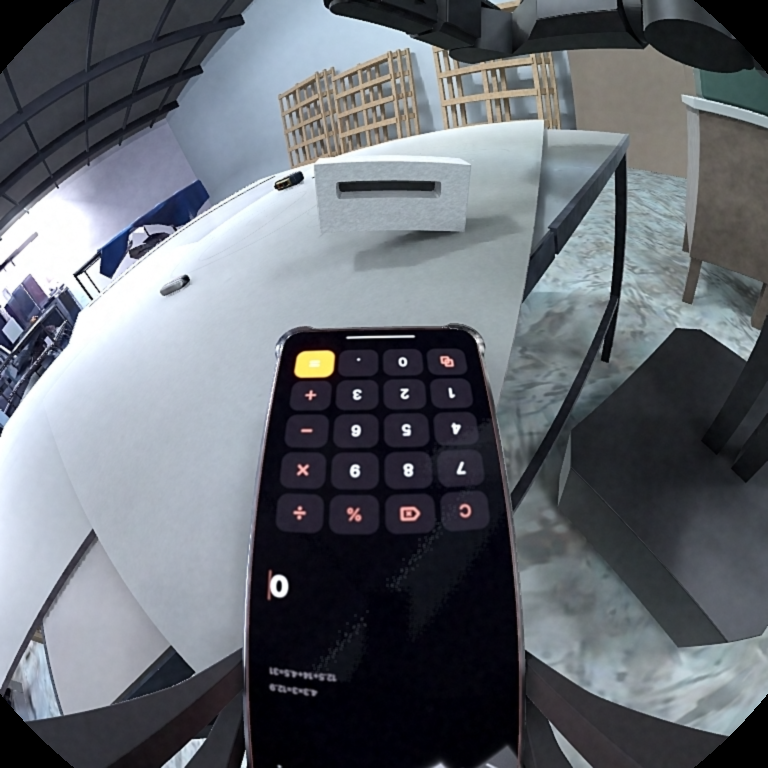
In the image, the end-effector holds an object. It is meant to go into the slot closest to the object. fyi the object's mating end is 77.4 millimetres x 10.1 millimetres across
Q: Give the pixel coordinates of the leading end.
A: (379, 330)
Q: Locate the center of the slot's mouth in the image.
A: (389, 189)
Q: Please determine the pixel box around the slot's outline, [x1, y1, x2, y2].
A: [335, 181, 441, 199]
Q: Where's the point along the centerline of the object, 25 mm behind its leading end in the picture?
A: (379, 384)
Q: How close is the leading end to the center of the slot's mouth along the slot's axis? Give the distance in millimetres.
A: Can't tell exactly when looking along the axis: probably 155 to 184 mm. A look from the side would help.
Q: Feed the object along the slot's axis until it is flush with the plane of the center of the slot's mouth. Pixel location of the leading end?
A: (371, 210)
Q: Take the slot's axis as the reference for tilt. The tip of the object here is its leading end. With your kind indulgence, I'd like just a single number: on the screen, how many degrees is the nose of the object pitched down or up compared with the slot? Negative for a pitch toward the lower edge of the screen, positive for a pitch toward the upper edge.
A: +11°
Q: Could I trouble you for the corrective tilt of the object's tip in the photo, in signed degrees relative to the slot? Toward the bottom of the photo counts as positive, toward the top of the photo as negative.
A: +11°
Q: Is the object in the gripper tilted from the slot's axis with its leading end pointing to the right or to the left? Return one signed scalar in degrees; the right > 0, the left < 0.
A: 2
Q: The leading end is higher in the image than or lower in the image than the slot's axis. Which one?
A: Lower
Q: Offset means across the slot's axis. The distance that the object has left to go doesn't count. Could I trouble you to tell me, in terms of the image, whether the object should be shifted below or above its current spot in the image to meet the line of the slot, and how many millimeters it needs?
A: Above, 18.1 mm
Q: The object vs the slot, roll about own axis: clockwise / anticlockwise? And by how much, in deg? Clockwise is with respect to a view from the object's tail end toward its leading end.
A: 1° anticlockwise
